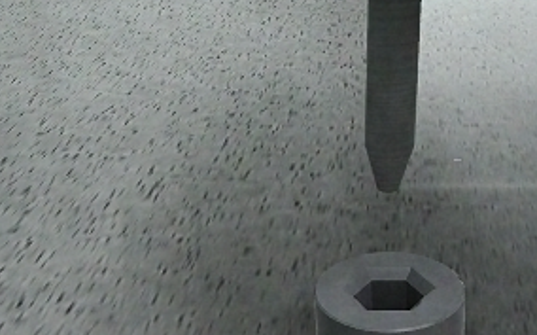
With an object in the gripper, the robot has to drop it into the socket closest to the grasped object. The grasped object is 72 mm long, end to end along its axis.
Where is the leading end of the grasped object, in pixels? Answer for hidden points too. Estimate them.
(387, 189)

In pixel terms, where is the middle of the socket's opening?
(388, 288)

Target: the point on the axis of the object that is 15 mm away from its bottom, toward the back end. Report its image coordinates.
(391, 88)

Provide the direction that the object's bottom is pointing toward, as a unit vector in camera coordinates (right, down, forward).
[0.05, 0.90, 0.42]

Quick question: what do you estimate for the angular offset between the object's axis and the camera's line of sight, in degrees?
67

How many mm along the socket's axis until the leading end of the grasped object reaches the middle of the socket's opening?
14.4 mm

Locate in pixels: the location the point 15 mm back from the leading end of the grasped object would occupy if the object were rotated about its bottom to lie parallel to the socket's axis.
(386, 91)

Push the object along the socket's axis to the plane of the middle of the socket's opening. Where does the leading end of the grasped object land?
(389, 275)

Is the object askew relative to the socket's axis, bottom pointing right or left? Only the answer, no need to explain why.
left

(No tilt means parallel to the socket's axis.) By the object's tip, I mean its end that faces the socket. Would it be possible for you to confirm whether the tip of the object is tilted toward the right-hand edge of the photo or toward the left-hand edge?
It is tilted toward the left-hand edge.

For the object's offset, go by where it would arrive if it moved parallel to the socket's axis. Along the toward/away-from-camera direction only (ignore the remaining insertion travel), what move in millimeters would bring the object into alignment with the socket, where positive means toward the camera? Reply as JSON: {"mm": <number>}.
{"mm": 3.7}

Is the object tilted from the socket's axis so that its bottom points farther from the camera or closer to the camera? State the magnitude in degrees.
4 deg closer

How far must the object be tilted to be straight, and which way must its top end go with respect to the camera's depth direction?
4 degrees, top end toward the camera
